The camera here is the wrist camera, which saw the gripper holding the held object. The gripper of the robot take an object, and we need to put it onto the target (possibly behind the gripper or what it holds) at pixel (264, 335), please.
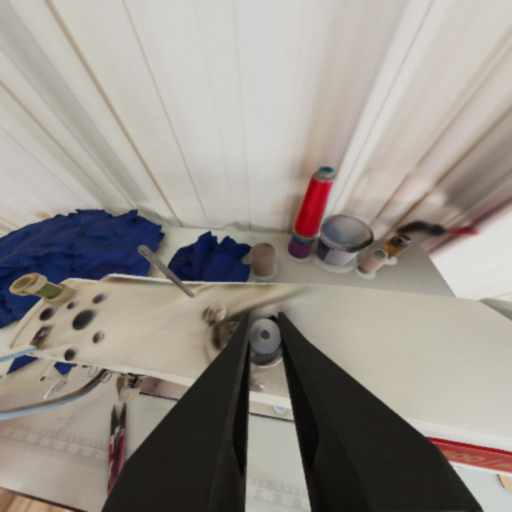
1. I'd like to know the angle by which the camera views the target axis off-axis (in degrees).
7°

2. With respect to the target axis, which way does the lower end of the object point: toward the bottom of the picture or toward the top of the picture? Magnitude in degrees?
Down, 3°

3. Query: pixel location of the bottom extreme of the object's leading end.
(265,355)

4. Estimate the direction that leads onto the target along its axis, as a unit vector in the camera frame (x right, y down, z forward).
[0.03, 0.58, 0.82]

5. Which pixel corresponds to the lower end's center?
(264,337)

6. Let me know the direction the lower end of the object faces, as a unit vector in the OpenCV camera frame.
[0.04, 0.62, 0.79]

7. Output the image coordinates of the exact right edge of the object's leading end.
(279,337)

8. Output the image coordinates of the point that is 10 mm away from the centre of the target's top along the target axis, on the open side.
(264,333)

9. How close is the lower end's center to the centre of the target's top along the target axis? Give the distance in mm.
Unclear when looking along the axis: about 0 to 3 mm. A side view would settle it.

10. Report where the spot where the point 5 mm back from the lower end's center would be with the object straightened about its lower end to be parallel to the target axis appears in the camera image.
(265,336)

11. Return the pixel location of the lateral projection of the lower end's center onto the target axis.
(264,335)

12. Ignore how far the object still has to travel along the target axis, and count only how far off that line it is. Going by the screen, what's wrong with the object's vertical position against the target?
It's low

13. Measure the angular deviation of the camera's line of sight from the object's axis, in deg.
9°

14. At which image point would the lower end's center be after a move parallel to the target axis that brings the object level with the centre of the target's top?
(264,337)

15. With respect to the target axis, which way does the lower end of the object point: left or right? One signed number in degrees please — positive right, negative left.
1

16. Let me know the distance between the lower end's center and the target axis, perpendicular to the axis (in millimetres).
1.6 mm
